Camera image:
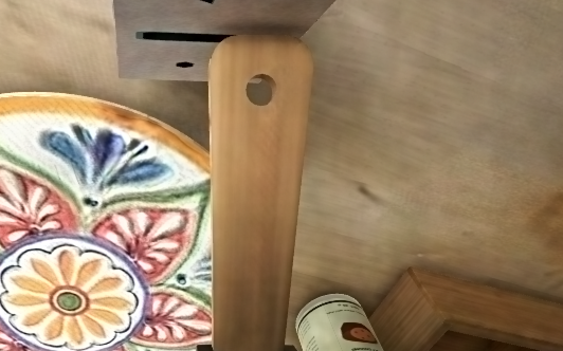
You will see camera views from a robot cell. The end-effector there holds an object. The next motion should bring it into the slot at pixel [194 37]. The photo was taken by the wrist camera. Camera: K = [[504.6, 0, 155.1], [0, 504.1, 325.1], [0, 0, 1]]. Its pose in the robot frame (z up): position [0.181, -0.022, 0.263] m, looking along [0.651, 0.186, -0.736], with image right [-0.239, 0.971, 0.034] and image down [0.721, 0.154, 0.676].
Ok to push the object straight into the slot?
Not yet. Swing the object's tail end 3 deg toward the camera, pivoting on its leading end. Move the object 19.7 mm left and 5.2 mm away from the camera. Then guide it straight in.
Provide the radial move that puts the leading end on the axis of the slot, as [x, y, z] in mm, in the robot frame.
[7.9, -17.3, -7.4]
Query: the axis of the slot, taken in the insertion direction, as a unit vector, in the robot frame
[-0.84, -0.17, -0.51]
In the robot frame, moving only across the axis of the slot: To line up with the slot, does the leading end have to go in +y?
No
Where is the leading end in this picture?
(262, 37)
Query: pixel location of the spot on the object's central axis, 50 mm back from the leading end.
(251, 216)
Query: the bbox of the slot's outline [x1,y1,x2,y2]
[142, 32, 246, 42]
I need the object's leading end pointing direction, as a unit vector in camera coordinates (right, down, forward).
[0.01, -0.97, -0.25]
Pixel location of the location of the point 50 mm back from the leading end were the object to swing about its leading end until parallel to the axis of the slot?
(251, 216)
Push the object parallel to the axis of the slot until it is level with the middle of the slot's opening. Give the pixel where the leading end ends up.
(262, 29)
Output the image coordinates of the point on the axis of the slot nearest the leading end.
(193, 45)
